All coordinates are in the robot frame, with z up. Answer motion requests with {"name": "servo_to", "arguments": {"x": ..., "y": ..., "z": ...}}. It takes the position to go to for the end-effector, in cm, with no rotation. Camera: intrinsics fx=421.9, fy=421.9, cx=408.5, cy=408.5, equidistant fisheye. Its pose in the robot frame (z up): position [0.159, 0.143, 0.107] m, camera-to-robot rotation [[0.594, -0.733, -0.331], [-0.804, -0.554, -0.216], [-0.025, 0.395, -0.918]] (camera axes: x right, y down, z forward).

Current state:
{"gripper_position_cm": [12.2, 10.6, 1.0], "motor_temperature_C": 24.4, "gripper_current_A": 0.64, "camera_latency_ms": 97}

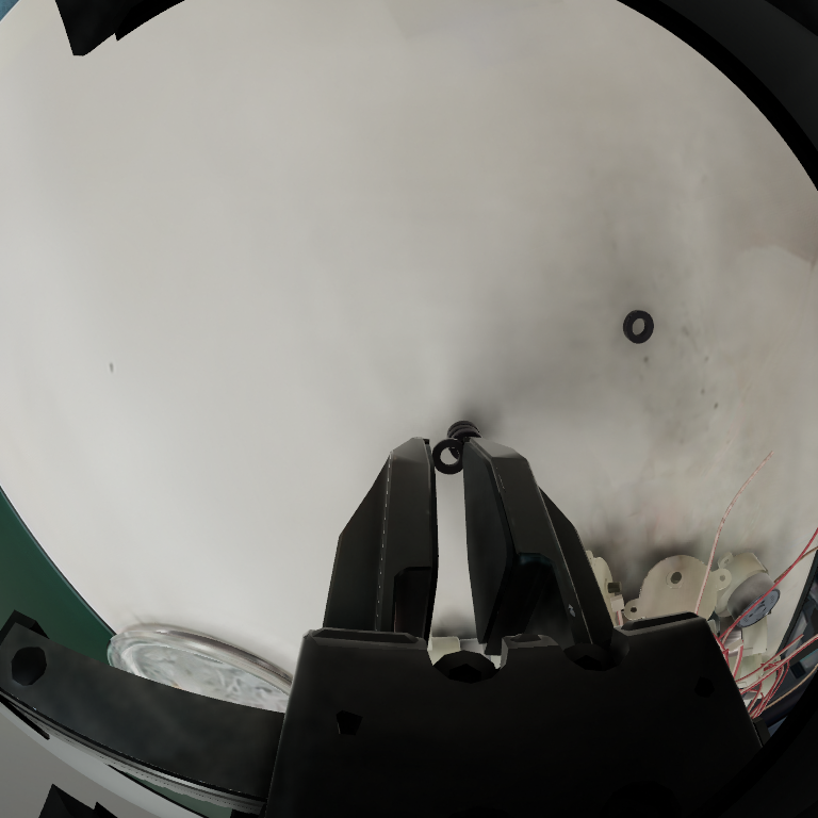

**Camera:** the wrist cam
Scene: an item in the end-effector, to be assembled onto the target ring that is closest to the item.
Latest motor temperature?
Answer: 24.4 C
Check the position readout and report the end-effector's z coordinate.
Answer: 1.0
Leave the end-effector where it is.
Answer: {"name": "servo_to", "arguments": {"x": 12.2, "y": 10.6, "z": 1.0}}
